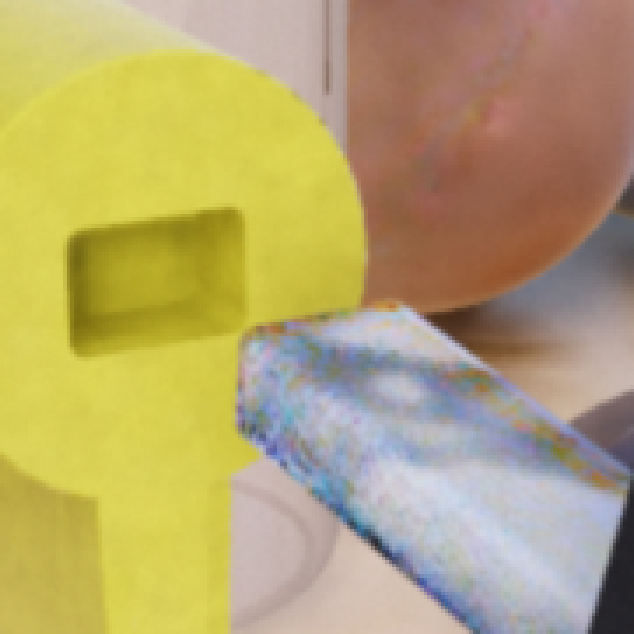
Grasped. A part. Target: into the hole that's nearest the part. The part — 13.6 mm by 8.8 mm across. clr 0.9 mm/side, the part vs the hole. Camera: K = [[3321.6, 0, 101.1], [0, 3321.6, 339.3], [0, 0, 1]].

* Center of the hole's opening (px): (157, 282)
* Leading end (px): (313, 362)
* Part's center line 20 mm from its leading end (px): (465, 483)
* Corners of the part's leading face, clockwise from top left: (233, 324), (397, 290), (389, 399), (227, 434)
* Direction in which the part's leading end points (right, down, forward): [-0.46, -0.40, 0.79]
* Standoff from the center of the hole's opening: 28 mm
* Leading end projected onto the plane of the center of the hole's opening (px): (162, 263)
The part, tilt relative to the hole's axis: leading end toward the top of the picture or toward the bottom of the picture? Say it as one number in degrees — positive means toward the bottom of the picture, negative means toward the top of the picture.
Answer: -8
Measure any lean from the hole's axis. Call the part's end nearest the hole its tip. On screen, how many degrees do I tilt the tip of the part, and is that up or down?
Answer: 8°, down
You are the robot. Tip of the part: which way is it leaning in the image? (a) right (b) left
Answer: b
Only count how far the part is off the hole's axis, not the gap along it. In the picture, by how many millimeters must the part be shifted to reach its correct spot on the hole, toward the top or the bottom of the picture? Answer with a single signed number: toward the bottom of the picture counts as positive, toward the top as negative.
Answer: +1 mm
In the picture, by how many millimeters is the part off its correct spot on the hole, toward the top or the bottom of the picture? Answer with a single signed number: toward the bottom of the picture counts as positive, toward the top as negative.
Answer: -1 mm
